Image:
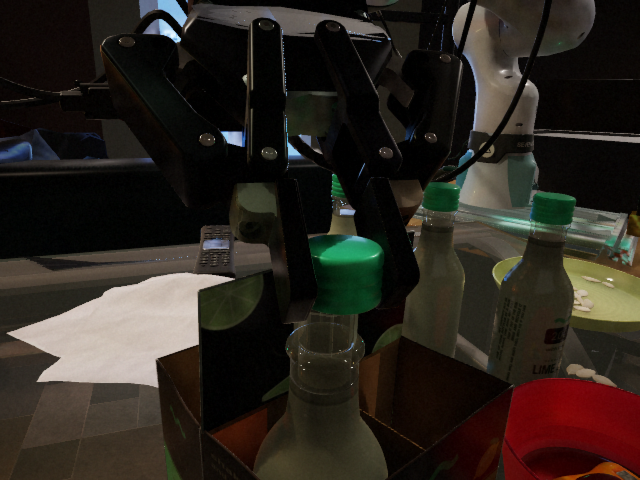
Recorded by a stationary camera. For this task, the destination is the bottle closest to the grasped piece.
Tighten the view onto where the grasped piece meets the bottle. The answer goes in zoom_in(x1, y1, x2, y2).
zoom_in(220, 210, 400, 390)
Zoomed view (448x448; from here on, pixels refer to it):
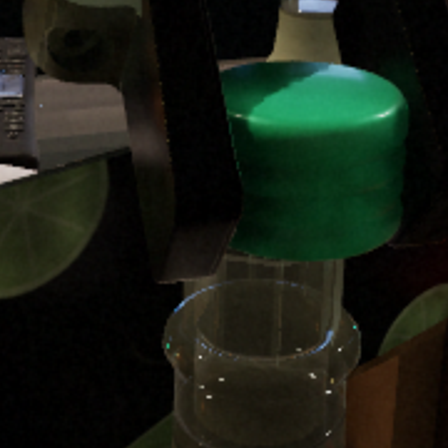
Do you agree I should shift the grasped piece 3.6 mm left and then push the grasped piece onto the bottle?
Yes. It's already straight, so go ahead.
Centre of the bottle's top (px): (266, 228)
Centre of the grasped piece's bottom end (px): (295, 217)
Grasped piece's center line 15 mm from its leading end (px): (301, 103)
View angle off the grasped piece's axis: 65°
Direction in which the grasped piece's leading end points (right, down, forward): [-0.03, 0.95, 0.30]
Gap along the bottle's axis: 2.4 mm
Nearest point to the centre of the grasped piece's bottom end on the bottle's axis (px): (266, 211)
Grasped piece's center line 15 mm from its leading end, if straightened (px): (301, 103)
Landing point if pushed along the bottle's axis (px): (295, 234)
